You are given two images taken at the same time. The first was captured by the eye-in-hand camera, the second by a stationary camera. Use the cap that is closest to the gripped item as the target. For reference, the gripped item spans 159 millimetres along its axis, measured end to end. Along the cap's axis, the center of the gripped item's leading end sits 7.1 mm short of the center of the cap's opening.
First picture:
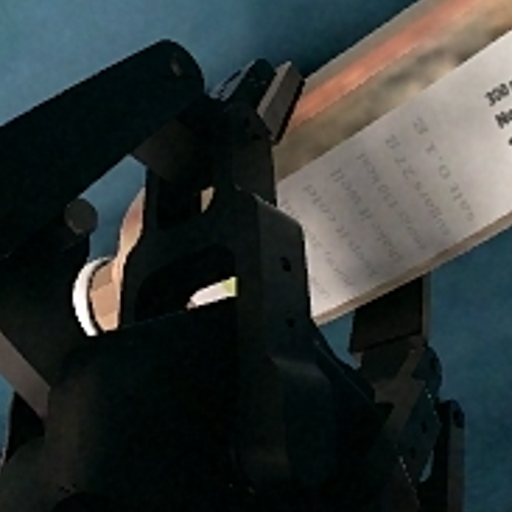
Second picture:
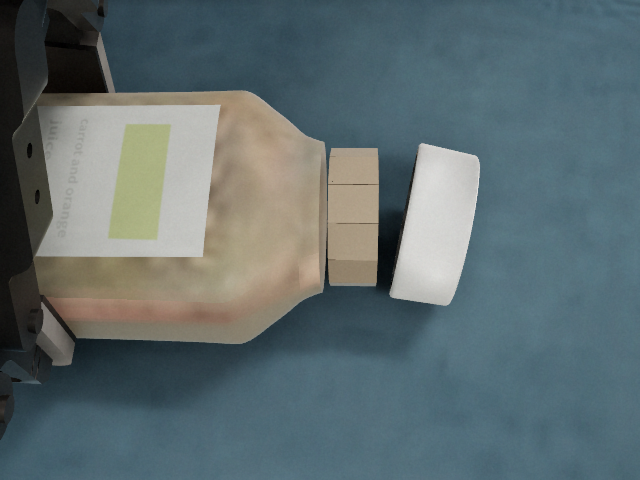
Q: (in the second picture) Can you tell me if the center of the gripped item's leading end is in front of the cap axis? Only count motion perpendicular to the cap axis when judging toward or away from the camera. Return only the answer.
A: yes
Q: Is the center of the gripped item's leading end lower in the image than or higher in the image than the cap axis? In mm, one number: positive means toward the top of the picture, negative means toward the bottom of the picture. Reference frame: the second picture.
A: -0.7
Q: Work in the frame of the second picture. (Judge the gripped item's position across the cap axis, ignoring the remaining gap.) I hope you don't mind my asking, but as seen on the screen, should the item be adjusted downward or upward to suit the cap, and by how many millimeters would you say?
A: Upward, 0.7 mm
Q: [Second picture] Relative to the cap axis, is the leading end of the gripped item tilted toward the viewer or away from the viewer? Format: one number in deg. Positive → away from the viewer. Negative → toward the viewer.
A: 3
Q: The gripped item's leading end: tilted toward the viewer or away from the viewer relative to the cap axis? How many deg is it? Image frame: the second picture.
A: 3 deg away
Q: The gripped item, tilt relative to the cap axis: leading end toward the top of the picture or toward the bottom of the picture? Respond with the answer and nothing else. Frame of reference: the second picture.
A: up
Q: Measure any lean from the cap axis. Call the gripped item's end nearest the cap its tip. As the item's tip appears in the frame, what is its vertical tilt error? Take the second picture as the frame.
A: Tip tilted up
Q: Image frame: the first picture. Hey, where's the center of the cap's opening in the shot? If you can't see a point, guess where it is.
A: [123, 308]
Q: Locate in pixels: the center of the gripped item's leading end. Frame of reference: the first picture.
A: [128, 307]
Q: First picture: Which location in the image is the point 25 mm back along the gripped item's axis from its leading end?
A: [178, 281]
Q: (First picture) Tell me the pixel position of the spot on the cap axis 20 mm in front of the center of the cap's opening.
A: [166, 297]
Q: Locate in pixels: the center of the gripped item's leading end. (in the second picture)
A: [376, 217]
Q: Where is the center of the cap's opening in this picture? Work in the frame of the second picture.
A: [403, 220]
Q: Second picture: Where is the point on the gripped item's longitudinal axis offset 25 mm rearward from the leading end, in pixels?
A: [280, 217]
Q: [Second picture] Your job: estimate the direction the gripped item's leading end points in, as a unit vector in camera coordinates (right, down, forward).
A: [1.00, 0.01, -0.06]
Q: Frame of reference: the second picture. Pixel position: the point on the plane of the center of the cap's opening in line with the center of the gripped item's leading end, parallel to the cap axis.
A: [403, 223]
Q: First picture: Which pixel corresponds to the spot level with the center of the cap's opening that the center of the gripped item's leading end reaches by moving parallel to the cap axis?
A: [113, 311]
